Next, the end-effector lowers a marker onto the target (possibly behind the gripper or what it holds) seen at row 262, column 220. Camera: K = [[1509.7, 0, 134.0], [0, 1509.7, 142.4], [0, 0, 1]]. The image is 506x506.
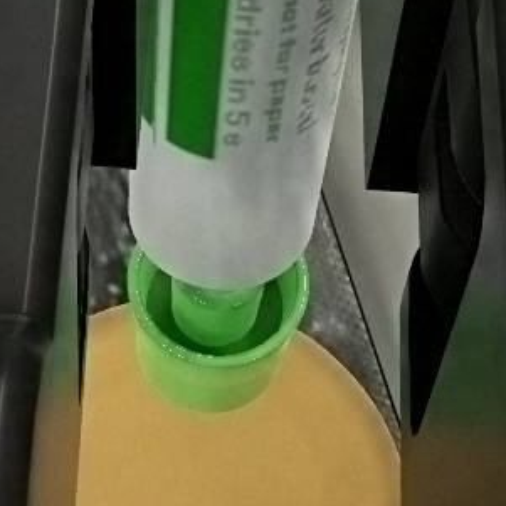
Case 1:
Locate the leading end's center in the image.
(220, 215)

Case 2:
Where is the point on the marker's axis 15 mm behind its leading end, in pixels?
(231, 111)

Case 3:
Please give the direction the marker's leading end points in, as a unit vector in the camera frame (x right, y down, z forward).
[-0.02, 0.62, 0.78]

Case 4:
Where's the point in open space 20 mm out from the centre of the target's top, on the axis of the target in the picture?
(230, 186)

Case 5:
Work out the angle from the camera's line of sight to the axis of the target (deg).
20

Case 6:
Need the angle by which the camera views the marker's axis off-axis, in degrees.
36

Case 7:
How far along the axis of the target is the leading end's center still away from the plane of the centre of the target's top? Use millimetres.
13.1 mm

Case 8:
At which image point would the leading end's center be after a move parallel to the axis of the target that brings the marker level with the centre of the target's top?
(215, 263)

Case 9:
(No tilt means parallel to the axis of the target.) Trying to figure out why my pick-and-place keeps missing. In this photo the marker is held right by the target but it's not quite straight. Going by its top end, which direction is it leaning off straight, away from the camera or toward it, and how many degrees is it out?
Away from the camera, 14°

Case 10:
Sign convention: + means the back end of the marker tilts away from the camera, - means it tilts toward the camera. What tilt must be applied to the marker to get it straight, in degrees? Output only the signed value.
-14
